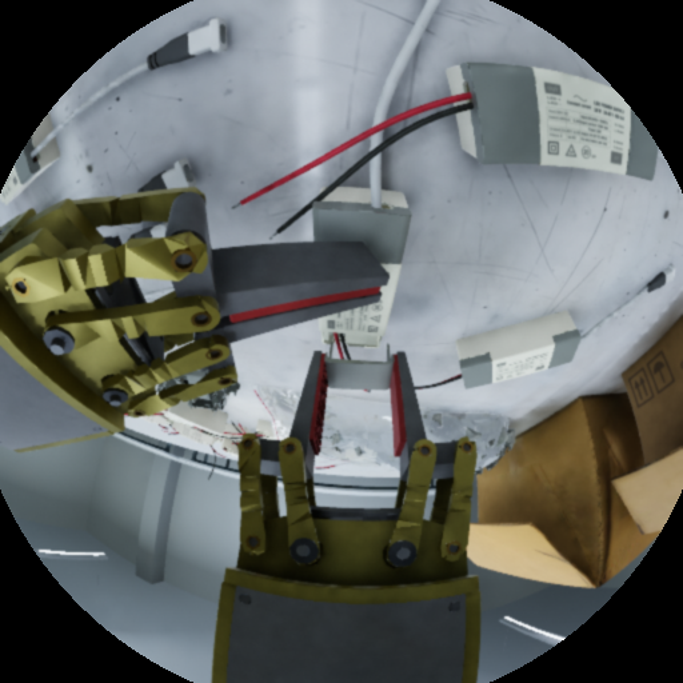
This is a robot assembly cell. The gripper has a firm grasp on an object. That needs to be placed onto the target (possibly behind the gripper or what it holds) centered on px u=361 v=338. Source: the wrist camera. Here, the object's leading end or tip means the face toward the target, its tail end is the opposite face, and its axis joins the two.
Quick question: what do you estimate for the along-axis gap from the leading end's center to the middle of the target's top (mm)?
6.3
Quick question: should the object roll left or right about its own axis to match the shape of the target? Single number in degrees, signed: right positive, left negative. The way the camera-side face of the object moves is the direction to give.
4
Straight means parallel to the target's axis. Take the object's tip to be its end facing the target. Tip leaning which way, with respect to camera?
Away from the camera.
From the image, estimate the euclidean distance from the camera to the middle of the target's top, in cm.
15.9 cm
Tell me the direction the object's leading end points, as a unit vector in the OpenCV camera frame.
[0.08, -0.69, 0.72]
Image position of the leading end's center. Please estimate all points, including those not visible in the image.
(359, 355)
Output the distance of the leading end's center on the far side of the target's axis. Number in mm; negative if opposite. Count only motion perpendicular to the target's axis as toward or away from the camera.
9.1
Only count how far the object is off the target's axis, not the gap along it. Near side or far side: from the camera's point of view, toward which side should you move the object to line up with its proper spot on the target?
Near side
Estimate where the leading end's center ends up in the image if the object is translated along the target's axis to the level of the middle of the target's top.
(360, 347)
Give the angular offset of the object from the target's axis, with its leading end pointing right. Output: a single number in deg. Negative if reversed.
-1
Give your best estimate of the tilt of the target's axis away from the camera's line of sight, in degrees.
53
